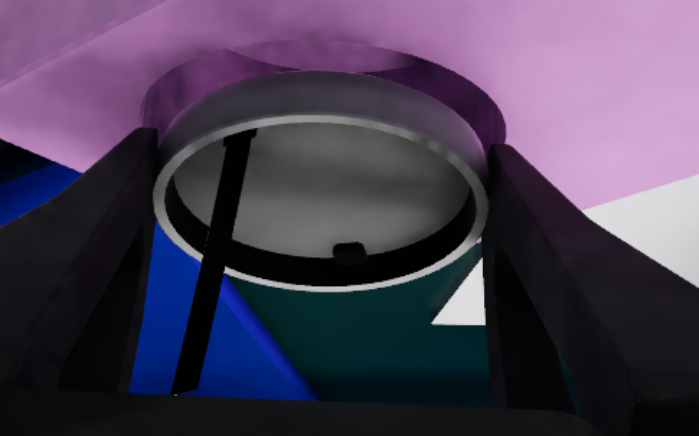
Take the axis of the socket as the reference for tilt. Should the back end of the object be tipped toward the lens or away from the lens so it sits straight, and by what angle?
Away from the lens, 7°
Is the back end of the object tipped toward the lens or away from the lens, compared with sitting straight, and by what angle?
Toward the lens, 7°
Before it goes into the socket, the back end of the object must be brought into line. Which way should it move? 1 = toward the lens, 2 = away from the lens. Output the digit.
2
